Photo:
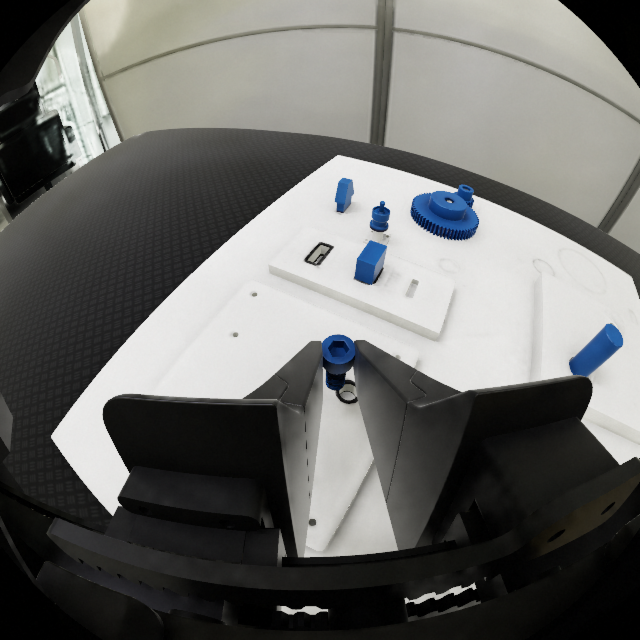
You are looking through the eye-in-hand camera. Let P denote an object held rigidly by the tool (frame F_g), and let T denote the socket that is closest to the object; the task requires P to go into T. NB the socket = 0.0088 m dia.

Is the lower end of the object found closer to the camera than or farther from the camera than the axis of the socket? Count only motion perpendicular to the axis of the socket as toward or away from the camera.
closer
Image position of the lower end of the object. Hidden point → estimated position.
(334, 382)
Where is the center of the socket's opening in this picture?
(348, 391)
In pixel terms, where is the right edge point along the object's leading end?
(344, 384)
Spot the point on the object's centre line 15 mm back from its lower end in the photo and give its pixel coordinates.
(336, 366)
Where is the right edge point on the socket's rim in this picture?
(357, 393)
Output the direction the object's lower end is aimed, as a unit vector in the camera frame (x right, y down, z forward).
[0.00, 0.60, 0.80]
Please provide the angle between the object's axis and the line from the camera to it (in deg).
25
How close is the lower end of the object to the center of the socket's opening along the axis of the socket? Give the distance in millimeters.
15.0 mm
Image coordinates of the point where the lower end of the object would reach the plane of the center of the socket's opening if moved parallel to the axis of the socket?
(333, 396)
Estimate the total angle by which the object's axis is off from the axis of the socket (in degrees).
0
